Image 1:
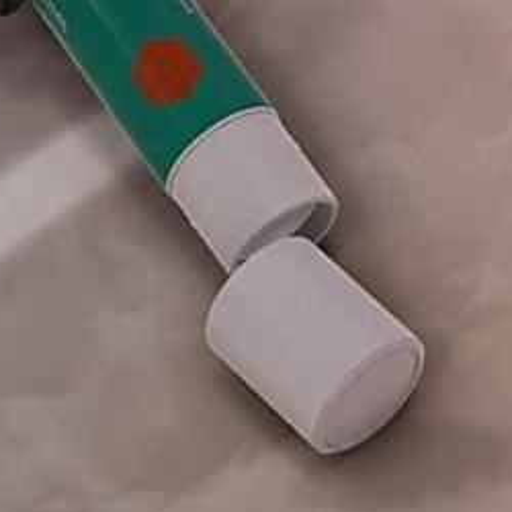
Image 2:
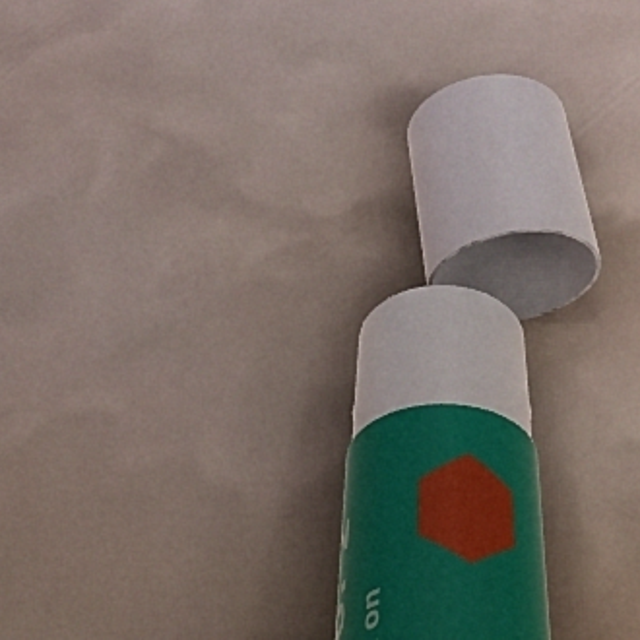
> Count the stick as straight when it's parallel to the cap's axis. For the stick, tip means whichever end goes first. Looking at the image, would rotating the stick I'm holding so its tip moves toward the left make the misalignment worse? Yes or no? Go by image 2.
No
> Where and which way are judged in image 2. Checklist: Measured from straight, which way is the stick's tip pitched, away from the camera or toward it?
The tip is pitched 12° away from the camera.
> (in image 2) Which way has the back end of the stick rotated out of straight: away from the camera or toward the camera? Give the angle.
Toward the camera, 12°
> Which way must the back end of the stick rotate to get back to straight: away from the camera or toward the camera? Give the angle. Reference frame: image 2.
Away from the camera, 12°
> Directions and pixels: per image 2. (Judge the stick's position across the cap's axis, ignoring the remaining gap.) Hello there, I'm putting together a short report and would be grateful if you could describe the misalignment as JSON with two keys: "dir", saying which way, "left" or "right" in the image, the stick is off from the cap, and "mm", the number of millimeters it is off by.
{"dir": "left", "mm": 9}
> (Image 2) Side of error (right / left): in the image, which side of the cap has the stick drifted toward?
Left
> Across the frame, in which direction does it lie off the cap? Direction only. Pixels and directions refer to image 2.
left
